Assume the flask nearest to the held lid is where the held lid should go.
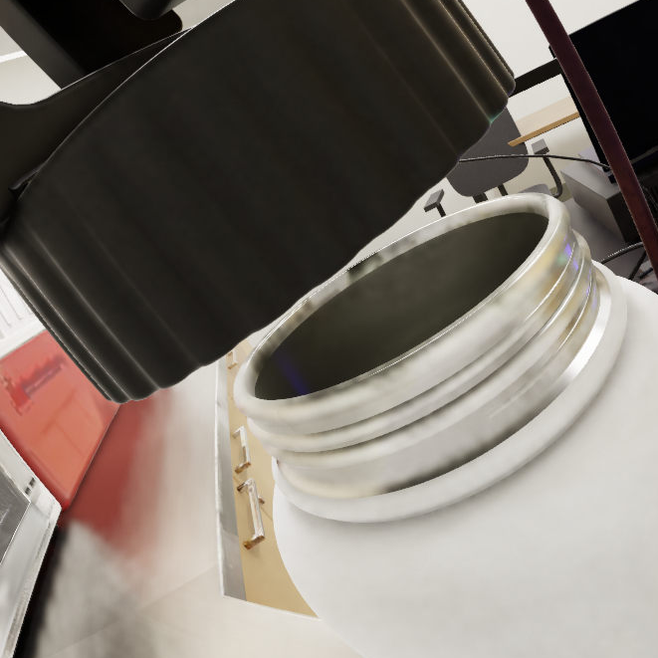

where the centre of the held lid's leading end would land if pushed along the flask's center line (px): [362, 326]
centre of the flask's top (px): [387, 284]

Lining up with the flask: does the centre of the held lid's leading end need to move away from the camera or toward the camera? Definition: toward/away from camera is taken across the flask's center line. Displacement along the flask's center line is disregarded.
away

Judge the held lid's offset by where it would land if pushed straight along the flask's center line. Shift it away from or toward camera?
Away

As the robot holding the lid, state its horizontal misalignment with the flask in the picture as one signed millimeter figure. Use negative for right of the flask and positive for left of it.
+6.7 mm

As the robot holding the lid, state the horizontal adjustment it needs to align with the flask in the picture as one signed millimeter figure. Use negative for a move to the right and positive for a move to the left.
-6.7 mm
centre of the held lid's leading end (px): [297, 223]

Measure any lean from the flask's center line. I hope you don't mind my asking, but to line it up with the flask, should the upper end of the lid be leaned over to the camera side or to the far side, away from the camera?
Far side

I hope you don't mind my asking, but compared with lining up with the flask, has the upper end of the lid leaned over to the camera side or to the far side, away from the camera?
Camera side

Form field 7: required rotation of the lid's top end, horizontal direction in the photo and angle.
Right, 5.9°
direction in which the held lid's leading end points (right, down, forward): [0.55, 0.76, 0.34]
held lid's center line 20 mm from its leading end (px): [209, 106]
